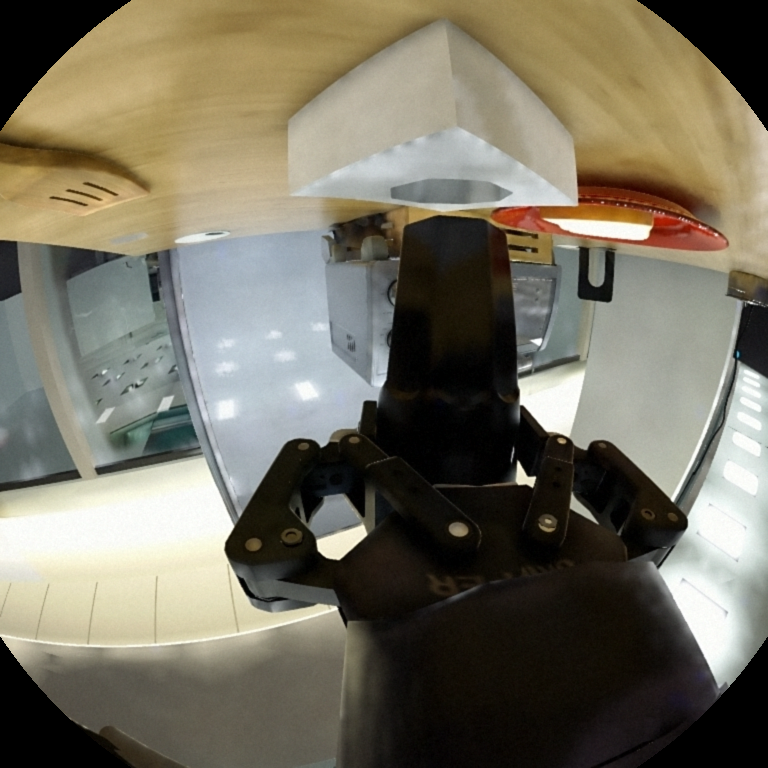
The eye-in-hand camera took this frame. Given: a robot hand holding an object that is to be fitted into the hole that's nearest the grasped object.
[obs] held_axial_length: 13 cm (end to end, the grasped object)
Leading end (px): x=453, y=234
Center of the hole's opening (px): x=449, y=193
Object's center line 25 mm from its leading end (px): x=453, y=281
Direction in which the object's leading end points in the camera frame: [0.03, -0.99, -0.12]
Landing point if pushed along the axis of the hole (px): x=451, y=197
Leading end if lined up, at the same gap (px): x=450, y=232
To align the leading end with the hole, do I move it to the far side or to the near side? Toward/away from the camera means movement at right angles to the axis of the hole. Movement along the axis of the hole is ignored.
Near side
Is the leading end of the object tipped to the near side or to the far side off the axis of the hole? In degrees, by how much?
16 degrees to the far side
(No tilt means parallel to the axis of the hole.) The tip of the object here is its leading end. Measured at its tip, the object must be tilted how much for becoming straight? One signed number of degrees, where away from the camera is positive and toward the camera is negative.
-16°
